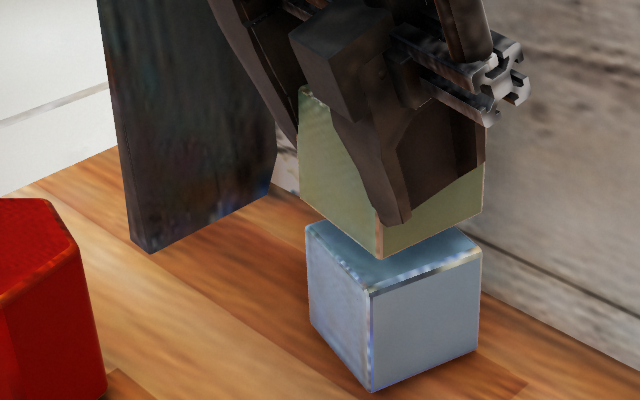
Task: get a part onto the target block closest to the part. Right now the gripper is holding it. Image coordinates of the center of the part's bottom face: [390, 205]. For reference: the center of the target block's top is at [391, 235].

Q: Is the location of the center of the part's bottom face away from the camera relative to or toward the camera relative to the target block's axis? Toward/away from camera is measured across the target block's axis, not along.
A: Away

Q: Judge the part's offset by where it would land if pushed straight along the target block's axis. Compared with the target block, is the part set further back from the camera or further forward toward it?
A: Further back

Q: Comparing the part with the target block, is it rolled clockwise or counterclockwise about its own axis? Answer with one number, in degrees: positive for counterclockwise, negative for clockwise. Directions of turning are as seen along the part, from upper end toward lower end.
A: 7

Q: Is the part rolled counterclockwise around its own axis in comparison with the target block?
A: Yes

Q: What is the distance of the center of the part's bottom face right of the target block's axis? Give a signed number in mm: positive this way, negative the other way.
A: -0.3

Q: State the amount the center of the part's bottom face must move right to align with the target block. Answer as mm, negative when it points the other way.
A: 0.3

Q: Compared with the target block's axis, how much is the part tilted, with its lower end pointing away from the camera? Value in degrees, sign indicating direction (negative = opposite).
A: 1
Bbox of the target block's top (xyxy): [302, 186, 485, 292]
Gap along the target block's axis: 5.3 mm
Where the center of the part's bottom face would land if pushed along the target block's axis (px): [390, 225]
